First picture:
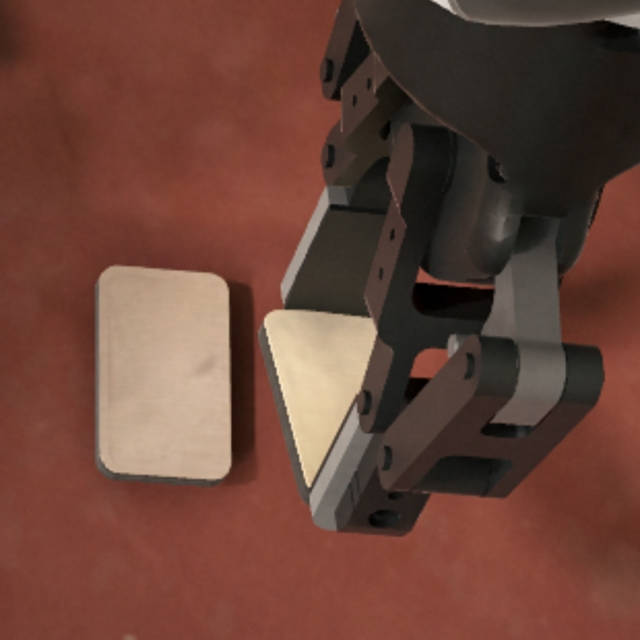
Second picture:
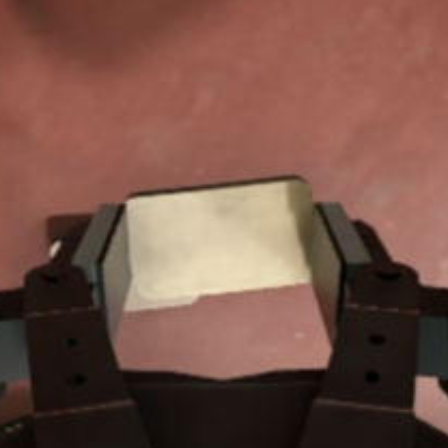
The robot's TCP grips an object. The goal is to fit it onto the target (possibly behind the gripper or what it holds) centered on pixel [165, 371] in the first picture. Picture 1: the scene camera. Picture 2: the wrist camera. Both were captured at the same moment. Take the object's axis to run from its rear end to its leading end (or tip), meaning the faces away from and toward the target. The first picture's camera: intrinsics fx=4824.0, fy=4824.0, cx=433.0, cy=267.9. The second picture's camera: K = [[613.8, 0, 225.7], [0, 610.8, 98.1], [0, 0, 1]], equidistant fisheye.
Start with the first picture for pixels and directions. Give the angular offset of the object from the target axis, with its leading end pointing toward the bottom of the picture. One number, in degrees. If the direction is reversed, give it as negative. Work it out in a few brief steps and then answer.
Leading end at (341, 416)
10 mm back along its center line: (357, 387)
If it were straight, that would be at (354, 398)
The difference has a component of 12.2 px toward the top of the picture
At about 4.5 px/mm, that's 12.2 / 4.5 = 2.7 mm
Its rear end leans asin(2.7 / 10) = 16° that way, so its leading end points toward the bottom of the picture
=> 16

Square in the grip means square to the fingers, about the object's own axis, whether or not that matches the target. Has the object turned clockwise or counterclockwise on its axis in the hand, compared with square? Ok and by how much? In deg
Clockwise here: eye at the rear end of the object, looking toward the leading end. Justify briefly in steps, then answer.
Across its leading end, its midline runs from (277, 415) to (404, 417)
Square in the fingers, that would run from (276, 409) to (405, 423)
So it's rolled about 6° counterclockwise
=> Counterclockwise, 6°

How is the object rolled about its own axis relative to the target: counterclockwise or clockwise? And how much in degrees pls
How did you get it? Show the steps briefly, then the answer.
Across its leading end, its midline runs from (277, 415) to (404, 417)
Matched to the target, that would run from (276, 408) to (406, 424)
So it's rolled about 7° counterclockwise
=> Counterclockwise, 7°

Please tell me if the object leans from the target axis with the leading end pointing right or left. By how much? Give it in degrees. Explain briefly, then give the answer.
Leading end at (341, 416)
10 mm back along its center line: (357, 387)
If it were straight, that would be at (354, 398)
The difference has a component of 3.8 px right
At about 4.72 px/mm, that's 3.8 / 4.72 = 0.8 mm
Its rear end leans asin(0.8 / 10) = 5° that way, so its leading end points left
=> Left, 5°

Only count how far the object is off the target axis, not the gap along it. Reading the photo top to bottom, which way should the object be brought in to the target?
Toward the top

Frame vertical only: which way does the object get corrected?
Toward the top

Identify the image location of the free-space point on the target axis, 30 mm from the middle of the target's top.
(197, 319)

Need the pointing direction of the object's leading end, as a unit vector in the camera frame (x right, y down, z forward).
[-0.34, 0.61, 0.72]

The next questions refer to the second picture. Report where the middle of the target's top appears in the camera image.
(127, 275)

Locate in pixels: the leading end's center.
(220, 235)

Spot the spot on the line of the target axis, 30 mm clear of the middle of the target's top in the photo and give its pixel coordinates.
(142, 328)

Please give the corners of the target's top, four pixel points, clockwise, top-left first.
(48, 241), (200, 228), (200, 303), (57, 318)

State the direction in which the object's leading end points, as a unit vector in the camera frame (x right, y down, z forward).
[-0.01, -0.17, 0.99]

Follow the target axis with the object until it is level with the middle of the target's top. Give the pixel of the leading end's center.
(190, 186)

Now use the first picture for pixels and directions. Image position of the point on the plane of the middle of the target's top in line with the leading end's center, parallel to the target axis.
(301, 472)

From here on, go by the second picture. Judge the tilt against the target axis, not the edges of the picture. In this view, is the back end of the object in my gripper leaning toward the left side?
Yes

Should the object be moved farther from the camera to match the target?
Yes
